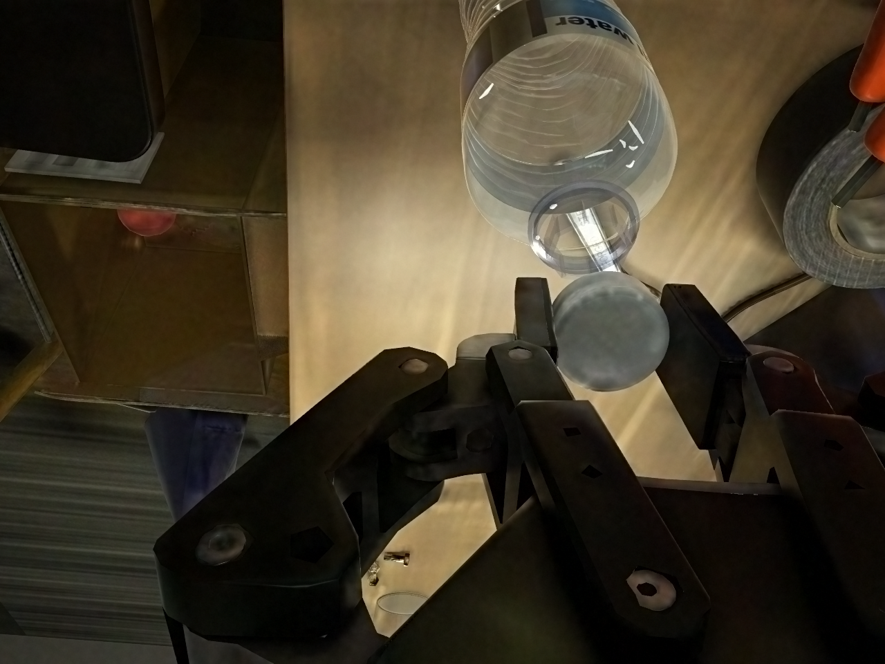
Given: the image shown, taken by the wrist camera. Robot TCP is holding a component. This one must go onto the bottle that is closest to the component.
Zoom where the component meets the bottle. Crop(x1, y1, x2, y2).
crop(460, 170, 690, 400)
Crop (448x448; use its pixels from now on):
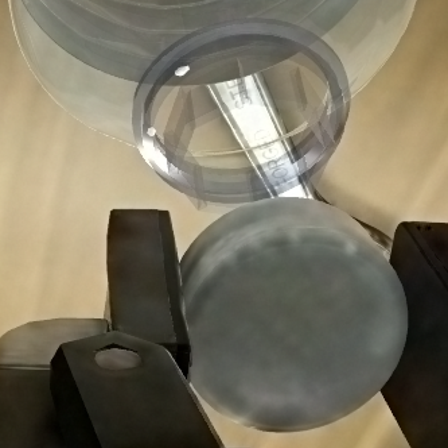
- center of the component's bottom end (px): (277, 298)
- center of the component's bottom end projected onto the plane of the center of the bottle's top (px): (253, 174)
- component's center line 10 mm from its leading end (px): (291, 337)
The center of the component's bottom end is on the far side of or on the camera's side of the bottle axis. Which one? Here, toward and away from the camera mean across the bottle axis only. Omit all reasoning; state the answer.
far side
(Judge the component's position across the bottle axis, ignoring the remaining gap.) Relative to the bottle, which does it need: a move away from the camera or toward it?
toward
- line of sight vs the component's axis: 28°
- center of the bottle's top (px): (250, 160)
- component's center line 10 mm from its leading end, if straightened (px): (288, 360)
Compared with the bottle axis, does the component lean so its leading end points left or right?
left
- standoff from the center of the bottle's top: 22.9 mm
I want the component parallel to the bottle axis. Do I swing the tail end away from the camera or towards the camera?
away
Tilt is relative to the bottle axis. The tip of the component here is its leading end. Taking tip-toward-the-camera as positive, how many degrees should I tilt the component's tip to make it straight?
19 degrees
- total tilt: 20°
